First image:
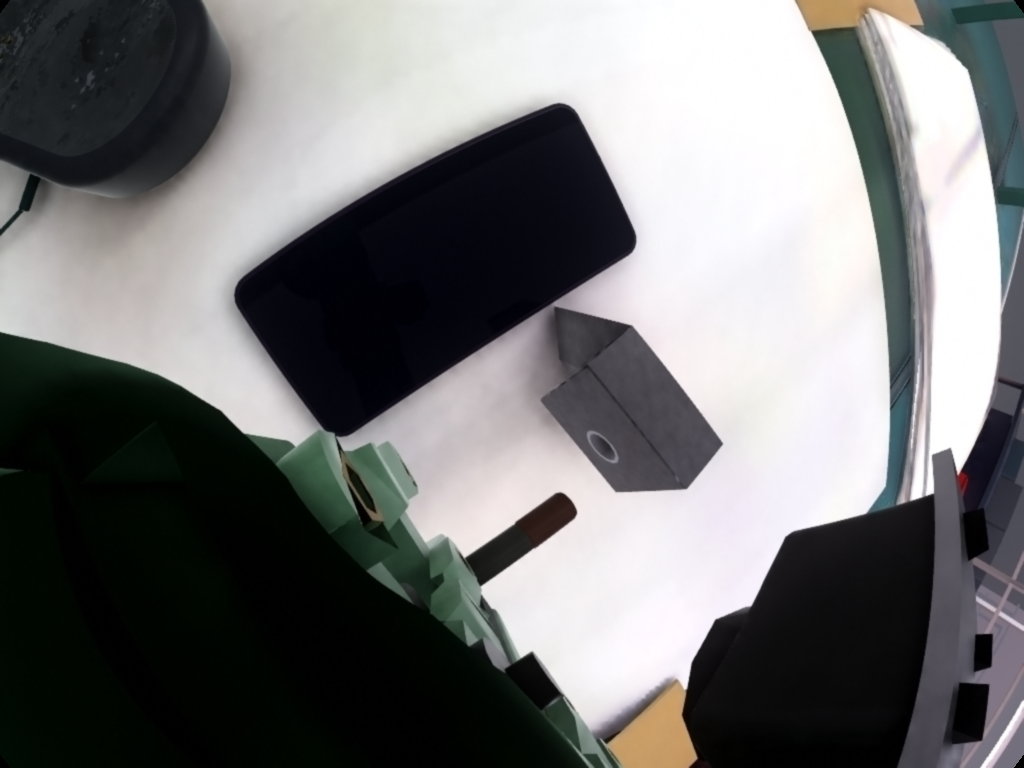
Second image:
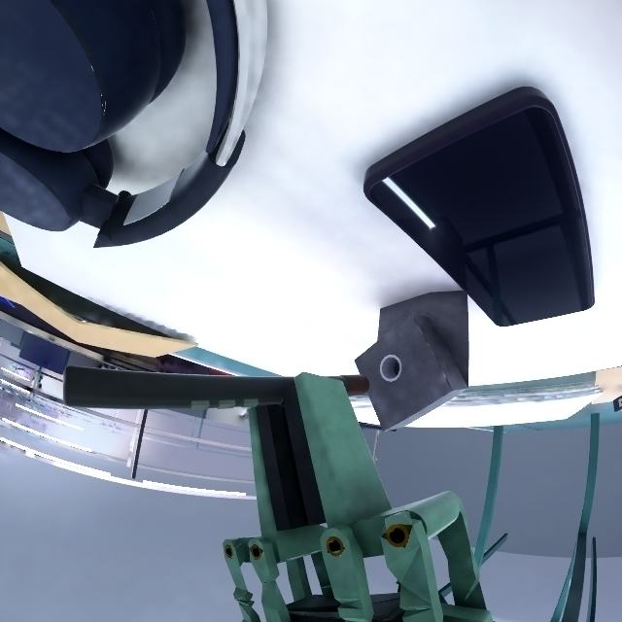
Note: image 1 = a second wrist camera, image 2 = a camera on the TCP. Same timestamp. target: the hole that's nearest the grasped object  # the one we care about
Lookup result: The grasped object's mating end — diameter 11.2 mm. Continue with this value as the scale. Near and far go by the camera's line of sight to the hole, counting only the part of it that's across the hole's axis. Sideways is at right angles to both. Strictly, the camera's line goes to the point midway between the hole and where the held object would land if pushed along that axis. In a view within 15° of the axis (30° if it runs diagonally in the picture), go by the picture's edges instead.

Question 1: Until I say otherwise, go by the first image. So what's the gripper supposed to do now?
Swing the grasped object's rear end 6 degrees toward the bottom of the picture and 8 degrees to the far side, pivoting on its leading end. Move the grasped object 6 mm toward the top of the picture and 7 mm to the far side. Then push it straight in.
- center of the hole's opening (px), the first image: (602,447)
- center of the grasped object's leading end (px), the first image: (568,503)
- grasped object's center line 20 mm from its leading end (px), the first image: (523,536)
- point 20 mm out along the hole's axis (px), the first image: (566,481)
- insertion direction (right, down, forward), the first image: [0.74, -0.59, 0.33]
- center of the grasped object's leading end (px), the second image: (361,384)
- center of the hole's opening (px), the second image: (390,368)
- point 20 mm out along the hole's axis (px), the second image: (369,367)
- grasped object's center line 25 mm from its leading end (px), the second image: (334,386)
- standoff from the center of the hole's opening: 27 mm
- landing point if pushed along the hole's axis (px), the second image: (391,383)
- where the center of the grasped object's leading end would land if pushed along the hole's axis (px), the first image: (619,453)
